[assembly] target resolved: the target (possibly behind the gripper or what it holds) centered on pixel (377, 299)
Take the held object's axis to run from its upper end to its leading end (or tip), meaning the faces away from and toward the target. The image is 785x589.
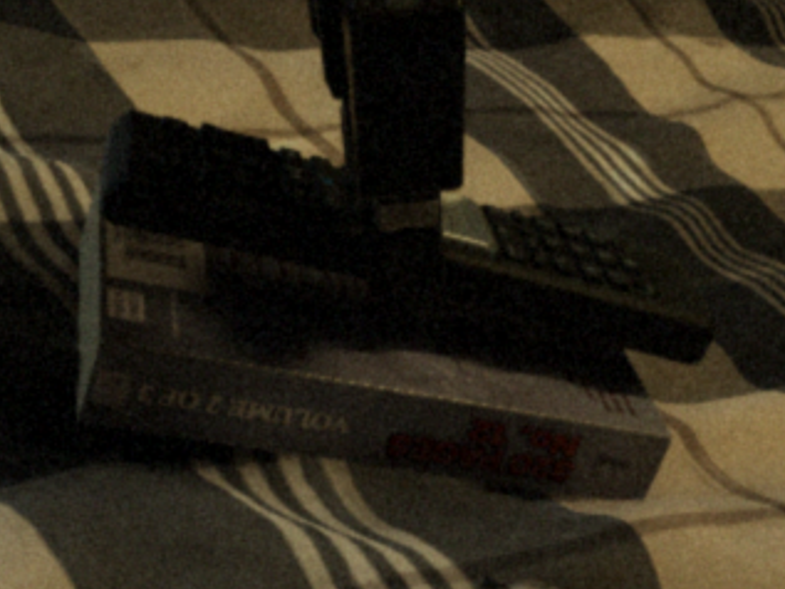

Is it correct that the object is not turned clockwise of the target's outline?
No
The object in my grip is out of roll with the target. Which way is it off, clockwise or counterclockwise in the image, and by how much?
Clockwise, by 2°.
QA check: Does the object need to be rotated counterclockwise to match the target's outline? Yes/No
Yes
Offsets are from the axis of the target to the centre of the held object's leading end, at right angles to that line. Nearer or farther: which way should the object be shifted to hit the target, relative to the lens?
Farther
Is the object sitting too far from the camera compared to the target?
No
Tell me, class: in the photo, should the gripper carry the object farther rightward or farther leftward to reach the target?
It should carry it farther leftward.
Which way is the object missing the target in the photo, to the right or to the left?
It's missing it to the right.
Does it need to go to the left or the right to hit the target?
left
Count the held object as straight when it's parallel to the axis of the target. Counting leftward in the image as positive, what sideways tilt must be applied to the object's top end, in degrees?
2°
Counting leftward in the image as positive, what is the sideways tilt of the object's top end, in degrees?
-2°
